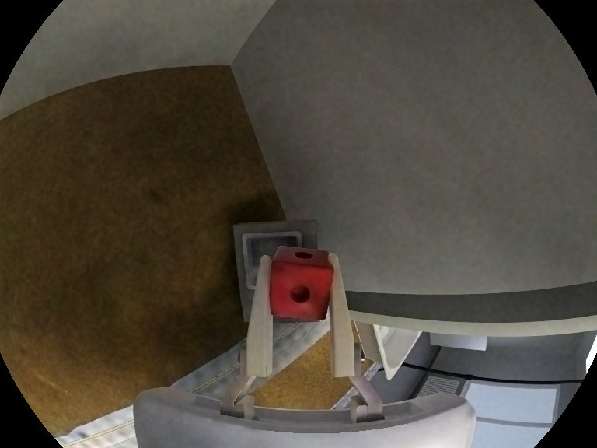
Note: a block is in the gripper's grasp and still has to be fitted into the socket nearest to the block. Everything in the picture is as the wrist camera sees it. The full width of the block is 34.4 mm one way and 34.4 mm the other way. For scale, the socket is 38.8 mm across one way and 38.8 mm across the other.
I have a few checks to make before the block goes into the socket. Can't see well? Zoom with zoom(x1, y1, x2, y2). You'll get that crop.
zoom(230, 190, 400, 360)
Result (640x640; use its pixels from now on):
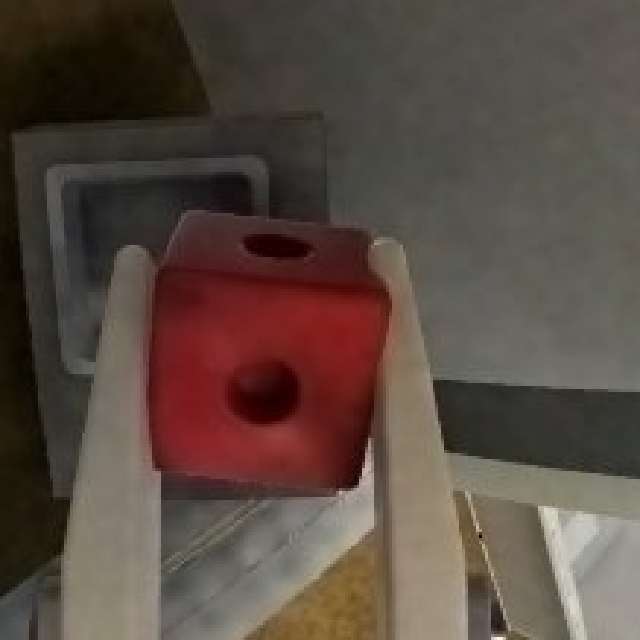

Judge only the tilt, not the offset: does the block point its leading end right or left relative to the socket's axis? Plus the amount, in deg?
2° left

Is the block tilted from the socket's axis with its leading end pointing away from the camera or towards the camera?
Towards

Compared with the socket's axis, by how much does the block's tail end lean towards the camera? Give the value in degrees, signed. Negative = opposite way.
-5

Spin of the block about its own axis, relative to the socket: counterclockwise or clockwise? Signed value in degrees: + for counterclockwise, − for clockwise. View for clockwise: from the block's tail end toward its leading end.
-9

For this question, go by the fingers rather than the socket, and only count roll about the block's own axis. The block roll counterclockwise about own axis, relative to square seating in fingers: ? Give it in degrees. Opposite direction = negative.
-9
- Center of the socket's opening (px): (160, 271)
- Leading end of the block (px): (268, 305)
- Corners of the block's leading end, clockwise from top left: (183, 207), (372, 227), (347, 395), (170, 376)
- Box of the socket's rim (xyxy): [60, 171, 261, 361]
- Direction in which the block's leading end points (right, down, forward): [0.04, -0.17, 0.98]
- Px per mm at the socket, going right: 4.9
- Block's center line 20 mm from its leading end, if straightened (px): (264, 340)
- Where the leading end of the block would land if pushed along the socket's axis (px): (270, 284)
